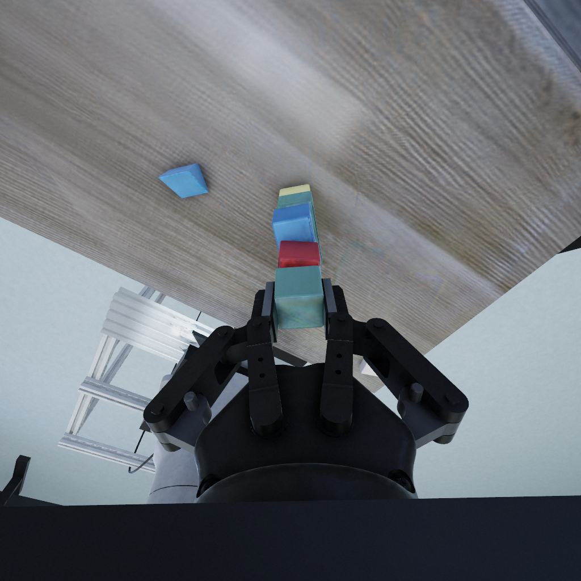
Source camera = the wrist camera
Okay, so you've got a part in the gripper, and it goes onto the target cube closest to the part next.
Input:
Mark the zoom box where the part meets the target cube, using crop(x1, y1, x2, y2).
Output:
crop(230, 230, 330, 330)
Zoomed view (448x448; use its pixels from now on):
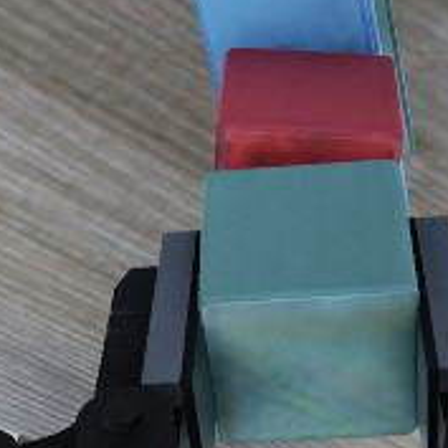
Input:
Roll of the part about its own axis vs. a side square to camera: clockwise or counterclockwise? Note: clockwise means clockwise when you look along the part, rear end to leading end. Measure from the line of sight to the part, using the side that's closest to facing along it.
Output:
Counterclockwise
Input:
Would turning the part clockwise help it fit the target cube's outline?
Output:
Yes.
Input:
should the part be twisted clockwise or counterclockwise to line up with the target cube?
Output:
clockwise
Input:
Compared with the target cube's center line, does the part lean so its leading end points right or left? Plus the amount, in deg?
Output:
Left, 1 deg
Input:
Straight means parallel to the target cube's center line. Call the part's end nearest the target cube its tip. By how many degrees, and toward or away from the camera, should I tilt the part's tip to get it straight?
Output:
9 degrees, away from the camera.
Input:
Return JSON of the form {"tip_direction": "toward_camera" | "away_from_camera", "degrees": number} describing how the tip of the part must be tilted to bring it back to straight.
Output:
{"tip_direction": "away_from_camera", "degrees": 9}
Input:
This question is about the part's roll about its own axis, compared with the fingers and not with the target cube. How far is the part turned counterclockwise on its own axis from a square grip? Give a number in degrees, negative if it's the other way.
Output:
0
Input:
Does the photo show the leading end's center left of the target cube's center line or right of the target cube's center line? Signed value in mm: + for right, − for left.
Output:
0.3
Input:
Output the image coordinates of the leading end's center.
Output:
[306, 238]
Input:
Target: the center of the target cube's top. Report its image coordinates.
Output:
[304, 210]
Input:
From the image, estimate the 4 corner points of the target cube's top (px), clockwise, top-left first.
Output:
[217, 124], [403, 135], [384, 290], [212, 280]
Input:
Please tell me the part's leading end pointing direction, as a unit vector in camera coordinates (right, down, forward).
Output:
[0.00, -0.68, 0.73]
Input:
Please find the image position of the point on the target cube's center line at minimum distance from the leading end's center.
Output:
[304, 236]
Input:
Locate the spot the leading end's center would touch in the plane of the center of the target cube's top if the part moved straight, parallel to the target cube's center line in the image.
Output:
[306, 212]
